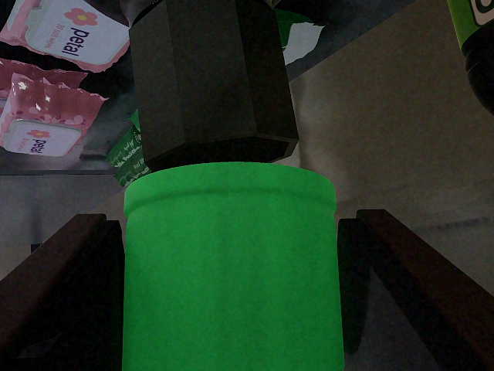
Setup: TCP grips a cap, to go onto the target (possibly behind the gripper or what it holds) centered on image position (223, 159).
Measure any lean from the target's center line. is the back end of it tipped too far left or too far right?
left
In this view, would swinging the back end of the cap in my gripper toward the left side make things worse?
Yes
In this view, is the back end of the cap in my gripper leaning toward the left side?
Yes
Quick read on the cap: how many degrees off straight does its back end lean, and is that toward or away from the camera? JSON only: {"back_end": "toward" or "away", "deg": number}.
{"back_end": "toward", "deg": 7}
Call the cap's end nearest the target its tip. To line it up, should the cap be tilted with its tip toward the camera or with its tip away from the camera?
Tilt it 7° with its tip toward the camera.
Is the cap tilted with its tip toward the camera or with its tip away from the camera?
It's tilted 7° with its tip away from the camera.
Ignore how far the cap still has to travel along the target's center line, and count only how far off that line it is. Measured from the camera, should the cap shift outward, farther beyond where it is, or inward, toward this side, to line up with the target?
Outward
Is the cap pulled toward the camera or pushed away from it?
pulled
